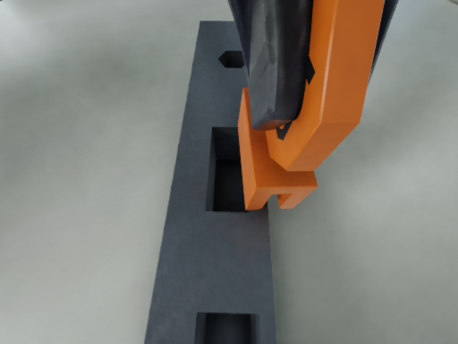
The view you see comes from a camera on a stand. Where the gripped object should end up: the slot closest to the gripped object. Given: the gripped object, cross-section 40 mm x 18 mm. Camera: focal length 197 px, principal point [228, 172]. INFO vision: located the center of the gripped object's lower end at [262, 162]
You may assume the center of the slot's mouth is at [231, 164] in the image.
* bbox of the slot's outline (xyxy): [205, 126, 255, 212]
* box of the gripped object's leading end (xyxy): [237, 125, 292, 210]
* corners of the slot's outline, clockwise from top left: [212, 126], [252, 127], [255, 212], [205, 211]
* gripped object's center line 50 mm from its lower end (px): [316, 32]
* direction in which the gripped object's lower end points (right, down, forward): [-0.06, 0.46, 0.89]
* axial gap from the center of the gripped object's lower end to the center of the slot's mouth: 2 mm
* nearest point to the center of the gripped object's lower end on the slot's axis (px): [231, 162]
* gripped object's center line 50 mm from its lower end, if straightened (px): [300, 31]
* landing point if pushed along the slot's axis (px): [261, 165]
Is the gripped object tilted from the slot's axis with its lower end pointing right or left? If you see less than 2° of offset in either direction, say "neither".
left
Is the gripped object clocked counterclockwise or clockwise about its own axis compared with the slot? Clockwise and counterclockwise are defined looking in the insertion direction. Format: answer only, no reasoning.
counterclockwise
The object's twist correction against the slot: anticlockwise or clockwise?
The twist correction is clockwise.
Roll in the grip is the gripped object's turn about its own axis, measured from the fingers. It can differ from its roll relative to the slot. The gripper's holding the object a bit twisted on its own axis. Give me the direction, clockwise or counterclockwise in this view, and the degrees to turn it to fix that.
Clockwise, 3°
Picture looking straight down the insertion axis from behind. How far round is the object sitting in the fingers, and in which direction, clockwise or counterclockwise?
3° counterclockwise
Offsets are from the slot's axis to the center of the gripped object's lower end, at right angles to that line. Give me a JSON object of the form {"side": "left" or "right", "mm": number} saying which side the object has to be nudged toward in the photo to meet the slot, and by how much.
{"side": "left", "mm": 13}
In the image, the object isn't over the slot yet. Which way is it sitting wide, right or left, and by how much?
Right, 13 mm
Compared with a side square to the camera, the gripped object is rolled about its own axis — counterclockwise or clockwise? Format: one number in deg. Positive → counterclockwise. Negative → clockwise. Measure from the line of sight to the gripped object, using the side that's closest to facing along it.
+26
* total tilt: 4°
